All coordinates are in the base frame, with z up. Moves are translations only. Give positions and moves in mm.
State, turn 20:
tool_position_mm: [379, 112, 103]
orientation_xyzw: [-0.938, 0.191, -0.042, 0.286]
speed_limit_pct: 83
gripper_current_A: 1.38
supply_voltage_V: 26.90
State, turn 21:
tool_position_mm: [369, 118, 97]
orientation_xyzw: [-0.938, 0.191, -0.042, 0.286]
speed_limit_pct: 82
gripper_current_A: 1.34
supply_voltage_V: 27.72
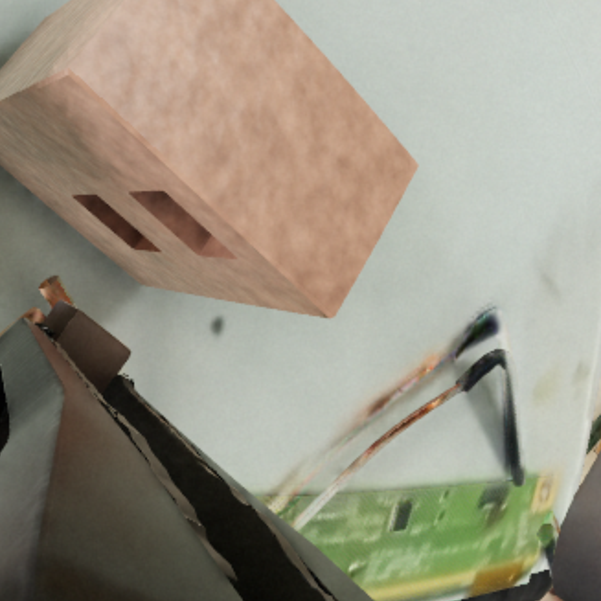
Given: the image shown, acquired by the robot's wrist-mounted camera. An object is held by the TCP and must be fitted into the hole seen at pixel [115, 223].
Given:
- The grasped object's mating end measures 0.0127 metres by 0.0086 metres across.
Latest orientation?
[-0.938, 0.191, -0.042, 0.286]
